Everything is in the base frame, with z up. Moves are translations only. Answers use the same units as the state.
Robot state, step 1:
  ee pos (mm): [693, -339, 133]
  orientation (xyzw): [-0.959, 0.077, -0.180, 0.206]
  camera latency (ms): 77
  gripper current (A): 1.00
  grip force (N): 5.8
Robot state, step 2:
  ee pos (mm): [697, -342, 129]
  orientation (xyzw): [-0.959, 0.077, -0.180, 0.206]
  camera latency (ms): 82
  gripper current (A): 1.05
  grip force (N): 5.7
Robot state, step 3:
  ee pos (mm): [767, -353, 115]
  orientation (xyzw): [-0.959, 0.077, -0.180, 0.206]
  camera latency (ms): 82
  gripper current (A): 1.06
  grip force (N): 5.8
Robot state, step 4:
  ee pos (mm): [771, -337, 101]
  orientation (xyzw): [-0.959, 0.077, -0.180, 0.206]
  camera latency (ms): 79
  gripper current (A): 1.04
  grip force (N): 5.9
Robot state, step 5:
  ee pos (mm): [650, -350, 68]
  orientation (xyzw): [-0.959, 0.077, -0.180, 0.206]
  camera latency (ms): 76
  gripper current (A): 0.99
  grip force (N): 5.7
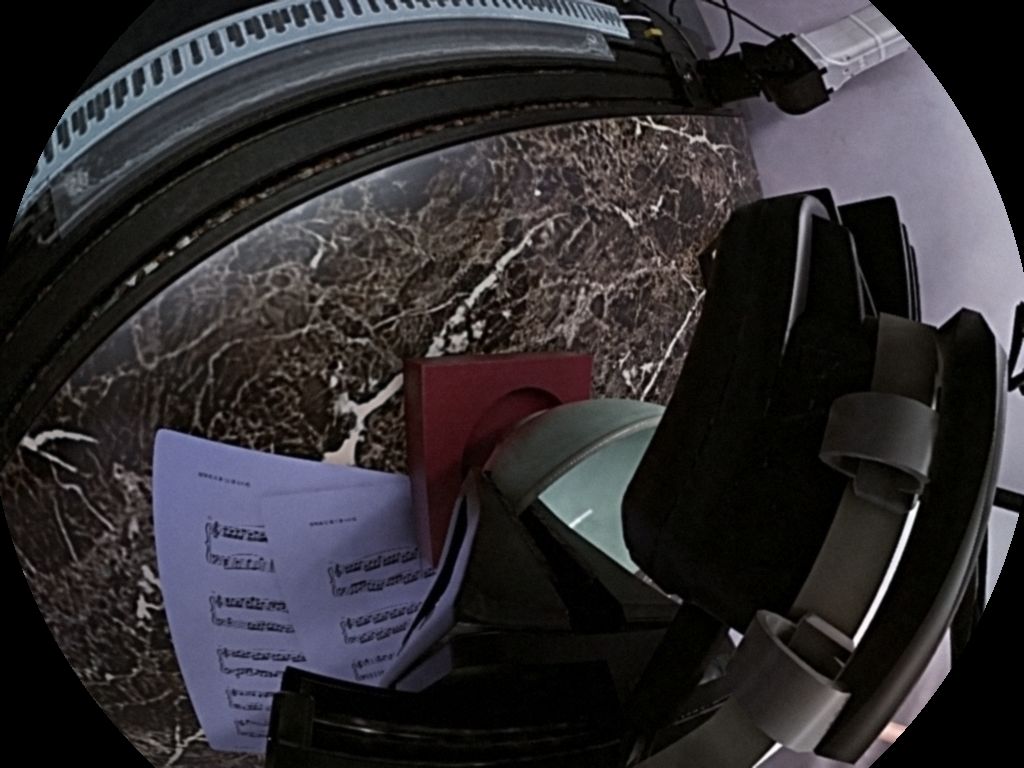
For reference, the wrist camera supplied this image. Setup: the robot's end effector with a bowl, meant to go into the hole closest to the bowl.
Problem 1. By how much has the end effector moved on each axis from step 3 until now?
[-117, 3, -47]
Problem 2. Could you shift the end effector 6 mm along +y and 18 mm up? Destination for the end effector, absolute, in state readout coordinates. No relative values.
[650, -344, 86]
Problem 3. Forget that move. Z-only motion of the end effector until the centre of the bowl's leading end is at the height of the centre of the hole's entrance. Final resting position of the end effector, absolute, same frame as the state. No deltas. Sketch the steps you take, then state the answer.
Now at [650, -350, 68]
Move by [0, 0, -11]
x: 650 + 0 = 650
y: -350 + 0 = -350
z: 68 - 11 = 57
Answer: [650, -350, 57]
